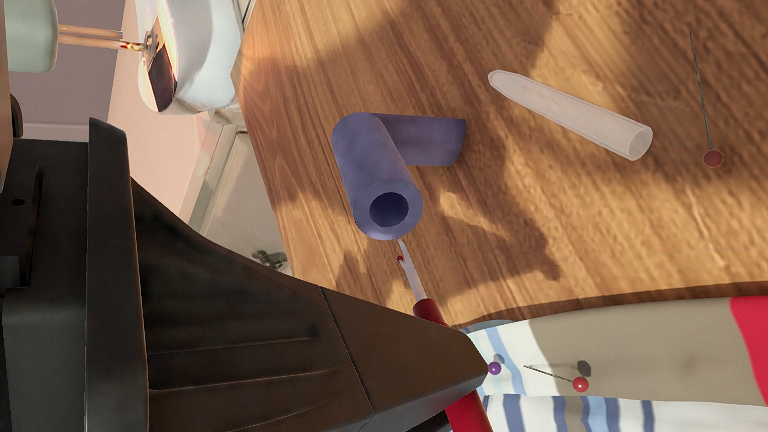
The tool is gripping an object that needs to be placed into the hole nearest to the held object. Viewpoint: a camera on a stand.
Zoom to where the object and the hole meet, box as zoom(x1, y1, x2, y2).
zoom(310, 140, 480, 310)
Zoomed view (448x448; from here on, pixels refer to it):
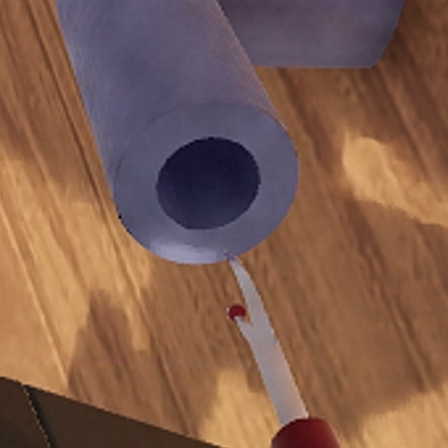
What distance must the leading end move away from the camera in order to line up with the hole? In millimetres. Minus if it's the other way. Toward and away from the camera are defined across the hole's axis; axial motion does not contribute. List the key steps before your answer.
Leading end at (228, 249), hole at (208, 185)
Gap along the axis ≈ 14.4 mm
Pushed straight in, it lands at (200, 180)
Its miss has a component of 6.7 px toward the camera
Scale that way ≈ 7.7 px/mm
Offset = 6.7 / 7.7 = 0.9 mm
So: 0.9
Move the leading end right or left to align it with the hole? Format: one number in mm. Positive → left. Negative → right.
-0.6
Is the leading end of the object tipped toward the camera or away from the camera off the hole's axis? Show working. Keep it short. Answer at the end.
Leading end at (228, 249)
20 mm back along its center line: (278, 377)
If it were straight, that would be at (276, 364)
The difference has a component of 12.7 px away from the camera
At about 8.52 px/mm, that's 12.7 / 8.52 = 1.5 mm
Its back end leans asin(1.5 / 20) = 4° that way, so its leading end points toward the camera
So: toward
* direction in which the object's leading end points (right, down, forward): [-0.21, -0.56, 0.80]
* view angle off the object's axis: 39 degrees
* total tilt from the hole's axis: 4 degrees
